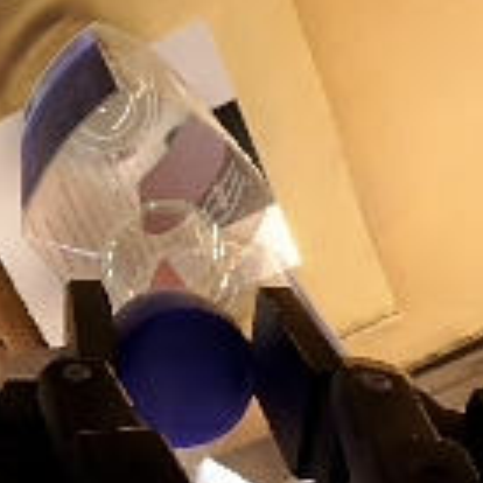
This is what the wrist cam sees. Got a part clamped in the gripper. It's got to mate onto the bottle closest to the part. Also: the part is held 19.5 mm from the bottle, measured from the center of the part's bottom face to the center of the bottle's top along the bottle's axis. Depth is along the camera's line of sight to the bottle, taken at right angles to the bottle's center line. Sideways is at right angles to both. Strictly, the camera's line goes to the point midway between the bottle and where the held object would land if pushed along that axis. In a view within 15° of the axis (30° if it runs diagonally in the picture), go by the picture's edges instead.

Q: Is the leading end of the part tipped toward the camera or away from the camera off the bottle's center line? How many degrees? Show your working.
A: Leading end at (167, 352)
20 mm back along its center line: (183, 378)
If it were straight, that would be at (183, 404)
The difference has a component of 22.2 px toward the camera
At about 4.16 px/mm, that's 22.2 / 4.16 = 5.3 mm
Its back end leans asin(5.3 / 20) = 15° that way, so its leading end points away from the camera
Final answer: 15 degrees away
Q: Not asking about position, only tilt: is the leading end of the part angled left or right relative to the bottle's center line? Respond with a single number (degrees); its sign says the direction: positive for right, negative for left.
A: -5
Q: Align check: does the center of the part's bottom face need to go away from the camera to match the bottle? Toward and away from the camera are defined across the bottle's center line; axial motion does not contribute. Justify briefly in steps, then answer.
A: Leading end at (167, 352), bottle at (175, 290)
Gap along the axis ≈ 19.5 mm
Pushed straight on, it lands at (153, 310)
Its miss has a component of 11.7 px away from the camera
Scale that way ≈ 3.61 px/mm
Offset = 11.7 / 3.61 = 3.2 mm
Final answer: no
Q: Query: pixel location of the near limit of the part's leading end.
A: (143, 290)
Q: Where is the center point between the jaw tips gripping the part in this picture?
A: (177, 321)
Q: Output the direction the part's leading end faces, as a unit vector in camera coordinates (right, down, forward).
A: [-0.02, -0.16, 0.99]
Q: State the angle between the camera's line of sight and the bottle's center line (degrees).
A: 29
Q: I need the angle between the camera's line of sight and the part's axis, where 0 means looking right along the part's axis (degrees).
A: 18
